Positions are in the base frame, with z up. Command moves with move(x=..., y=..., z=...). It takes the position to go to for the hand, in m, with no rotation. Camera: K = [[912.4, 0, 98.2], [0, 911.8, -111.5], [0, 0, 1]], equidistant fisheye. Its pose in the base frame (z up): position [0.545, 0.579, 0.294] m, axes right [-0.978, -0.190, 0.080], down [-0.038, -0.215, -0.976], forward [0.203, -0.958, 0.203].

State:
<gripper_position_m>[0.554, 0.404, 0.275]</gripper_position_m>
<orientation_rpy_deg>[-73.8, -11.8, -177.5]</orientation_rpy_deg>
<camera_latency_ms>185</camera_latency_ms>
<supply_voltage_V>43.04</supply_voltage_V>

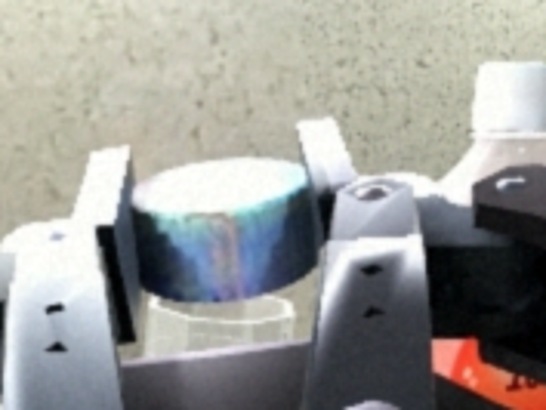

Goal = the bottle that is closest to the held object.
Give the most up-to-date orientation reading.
[-73.8, -11.8, -177.5]

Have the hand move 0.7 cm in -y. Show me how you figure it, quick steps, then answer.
Now at [0.554, 0.404, 0.275]
Move by [0.000, -0.007, 0.000]
x: 0.554 + 0.000 = 0.554
y: 0.404 - 0.007 = 0.397
z: 0.275 + 0.000 = 0.275
Final answer: move(x=0.554, y=0.397, z=0.275)
